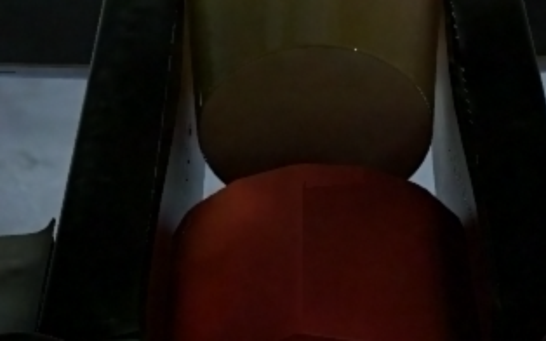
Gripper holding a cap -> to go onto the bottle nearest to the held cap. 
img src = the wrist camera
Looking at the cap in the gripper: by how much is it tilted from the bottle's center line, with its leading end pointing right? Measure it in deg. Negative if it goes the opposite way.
-0.3
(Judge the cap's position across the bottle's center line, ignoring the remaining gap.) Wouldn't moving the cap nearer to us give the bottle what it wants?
Yes
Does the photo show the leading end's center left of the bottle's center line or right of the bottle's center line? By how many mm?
right, 0.2 mm
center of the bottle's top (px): (315, 134)
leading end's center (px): (319, 272)
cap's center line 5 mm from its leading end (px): (320, 326)
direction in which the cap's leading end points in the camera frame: [-0.06, -0.62, 0.78]
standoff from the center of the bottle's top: 7.2 mm
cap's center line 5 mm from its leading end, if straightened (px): (320, 326)
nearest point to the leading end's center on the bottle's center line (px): (316, 204)
